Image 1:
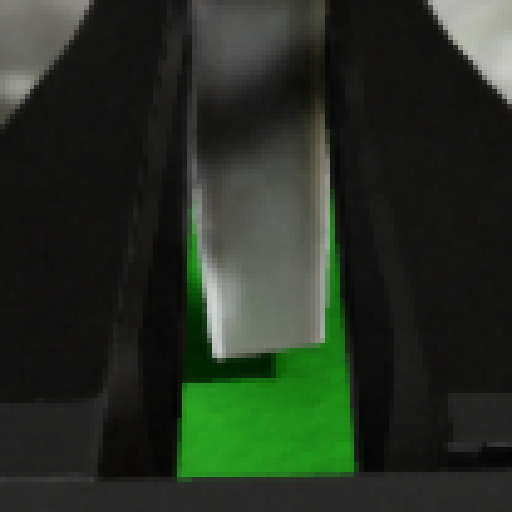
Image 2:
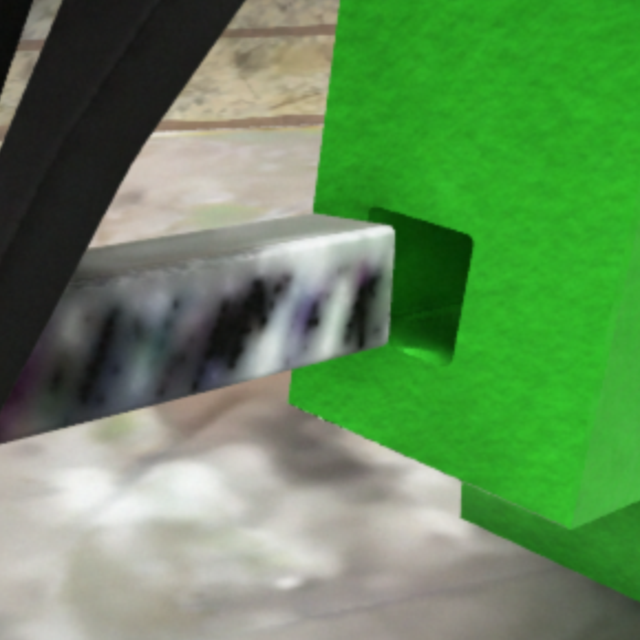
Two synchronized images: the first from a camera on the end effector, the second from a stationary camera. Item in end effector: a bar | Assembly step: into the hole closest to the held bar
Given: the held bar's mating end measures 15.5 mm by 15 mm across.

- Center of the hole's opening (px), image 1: [218, 322]
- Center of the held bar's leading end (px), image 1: [260, 304]
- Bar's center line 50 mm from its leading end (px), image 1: [250, 74]
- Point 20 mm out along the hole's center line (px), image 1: [212, 245]
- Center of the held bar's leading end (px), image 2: [351, 277]
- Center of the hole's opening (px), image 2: [410, 286]
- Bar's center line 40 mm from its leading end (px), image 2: [113, 329]
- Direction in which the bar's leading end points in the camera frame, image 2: [0.74, -0.22, 0.63]
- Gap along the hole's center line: 4.7 mm
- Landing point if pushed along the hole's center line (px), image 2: [375, 272]
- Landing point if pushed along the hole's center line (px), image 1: [261, 321]
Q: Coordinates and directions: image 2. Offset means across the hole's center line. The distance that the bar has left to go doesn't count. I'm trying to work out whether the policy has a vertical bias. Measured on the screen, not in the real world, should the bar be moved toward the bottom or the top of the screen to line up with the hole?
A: Bottom
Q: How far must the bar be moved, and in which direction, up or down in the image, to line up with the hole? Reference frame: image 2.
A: 2.6 mm down
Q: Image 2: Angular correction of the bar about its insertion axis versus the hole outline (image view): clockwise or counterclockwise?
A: clockwise
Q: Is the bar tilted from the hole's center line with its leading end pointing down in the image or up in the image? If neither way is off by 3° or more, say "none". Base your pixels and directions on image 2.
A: none
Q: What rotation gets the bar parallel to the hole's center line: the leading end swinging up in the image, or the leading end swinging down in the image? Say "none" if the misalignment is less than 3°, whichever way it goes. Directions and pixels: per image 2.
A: none
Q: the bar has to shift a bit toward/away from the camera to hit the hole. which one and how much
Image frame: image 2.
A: toward, 5.2 mm
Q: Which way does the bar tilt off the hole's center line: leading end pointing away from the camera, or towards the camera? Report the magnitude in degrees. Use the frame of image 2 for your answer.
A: 0°
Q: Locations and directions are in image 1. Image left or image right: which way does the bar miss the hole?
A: Image right
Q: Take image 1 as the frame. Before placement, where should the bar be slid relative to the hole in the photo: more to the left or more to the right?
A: It should be slid more to the left.
